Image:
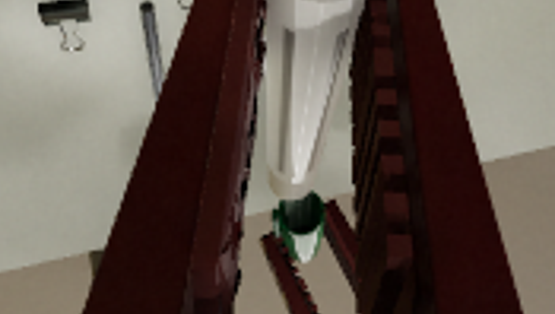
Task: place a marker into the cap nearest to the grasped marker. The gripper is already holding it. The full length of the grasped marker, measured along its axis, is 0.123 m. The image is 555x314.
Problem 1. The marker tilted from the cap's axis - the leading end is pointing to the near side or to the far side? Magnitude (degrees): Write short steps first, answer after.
If it were straight, the marker would be seen about 20° from end-on
It's seen about 13° from end-on
Its rear end leans 20 - 13 = 7° to the near side, so its leading end points to the far side
Answer: Far side, 7°

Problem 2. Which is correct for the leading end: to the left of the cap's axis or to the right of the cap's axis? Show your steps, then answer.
Leading end at (291, 178), cap at (301, 211)
Gap along the axis ≈ 31.2 mm
Pushed straight in, it lands at (294, 210)
Its miss has a component of 7.0 px left
Scale that way ≈ 3.01 px/mm
Offset = 7.0 / 3.01 = 2.3 mm
Answer: Left

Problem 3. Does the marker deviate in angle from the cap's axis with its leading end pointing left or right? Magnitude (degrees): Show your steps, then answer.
Leading end at (291, 178)
50 mm back along its center line: (298, 126)
If it were straight, that would be at (284, 102)
The difference has a component of 12.0 px right
At about 4.53 px/mm, that's 12.0 / 4.53 = 2.6 mm
Its rear end leans asin(2.6 / 50) = 3° that way, so its leading end points left
Answer: Left, 3°

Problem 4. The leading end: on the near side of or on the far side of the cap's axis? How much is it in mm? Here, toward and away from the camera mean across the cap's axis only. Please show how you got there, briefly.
Leading end at (291, 178), cap at (301, 211)
Gap along the axis ≈ 31.2 mm
Pushed straight in, it lands at (294, 210)
Its miss has a component of 1.6 px to the far side
Scale that way ≈ 2.99 px/mm
Offset = 1.6 / 2.99 = 0.5 mm
Answer: Far side, 0.5 mm

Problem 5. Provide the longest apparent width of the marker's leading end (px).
46 px

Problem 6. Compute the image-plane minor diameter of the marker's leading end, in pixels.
46 px

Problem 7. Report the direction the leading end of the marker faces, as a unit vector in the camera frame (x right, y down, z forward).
[-0.10, 0.44, 0.89]

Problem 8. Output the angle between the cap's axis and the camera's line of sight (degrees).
17°

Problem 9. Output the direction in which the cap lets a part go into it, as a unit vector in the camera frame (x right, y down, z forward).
[-0.03, 0.54, 0.84]
